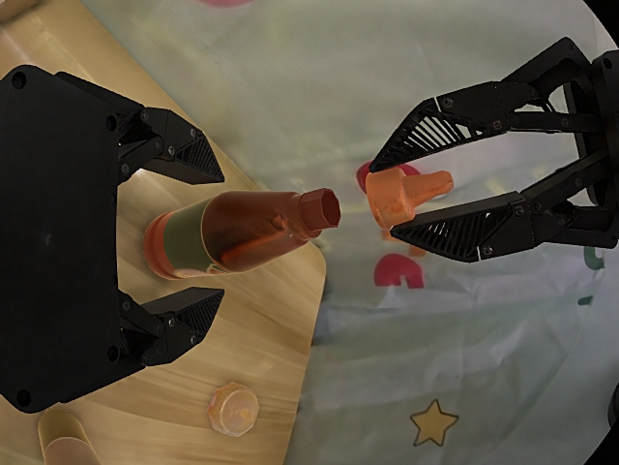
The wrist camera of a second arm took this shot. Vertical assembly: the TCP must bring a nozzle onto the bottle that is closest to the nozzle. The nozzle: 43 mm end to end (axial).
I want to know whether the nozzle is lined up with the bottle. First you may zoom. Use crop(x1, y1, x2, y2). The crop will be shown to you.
crop(260, 70, 490, 300)
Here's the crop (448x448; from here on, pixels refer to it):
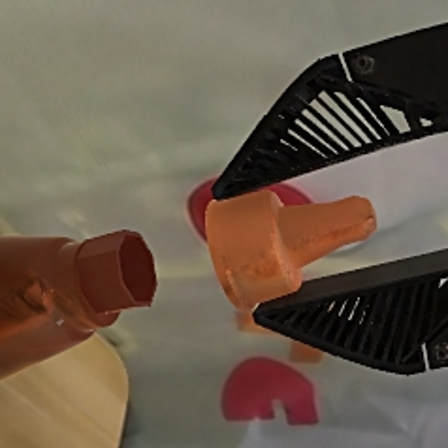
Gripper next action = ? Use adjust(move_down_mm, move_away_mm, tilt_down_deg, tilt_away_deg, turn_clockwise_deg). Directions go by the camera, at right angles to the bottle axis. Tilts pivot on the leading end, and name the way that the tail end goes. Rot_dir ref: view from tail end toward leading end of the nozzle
adjust(-1.9, -0.4, 4, -1, 0)
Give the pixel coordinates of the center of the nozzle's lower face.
(228, 255)
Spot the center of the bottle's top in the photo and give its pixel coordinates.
(137, 268)
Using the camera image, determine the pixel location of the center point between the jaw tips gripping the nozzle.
(246, 249)
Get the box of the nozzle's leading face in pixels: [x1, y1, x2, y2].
[204, 200, 249, 312]
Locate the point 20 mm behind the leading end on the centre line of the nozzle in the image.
(296, 236)
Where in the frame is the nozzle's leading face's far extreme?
(243, 252)
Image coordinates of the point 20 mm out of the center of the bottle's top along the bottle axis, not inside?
(198, 255)
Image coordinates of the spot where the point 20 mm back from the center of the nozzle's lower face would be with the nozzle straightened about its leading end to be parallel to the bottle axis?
(297, 241)
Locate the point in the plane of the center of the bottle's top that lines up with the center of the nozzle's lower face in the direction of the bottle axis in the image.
(139, 274)
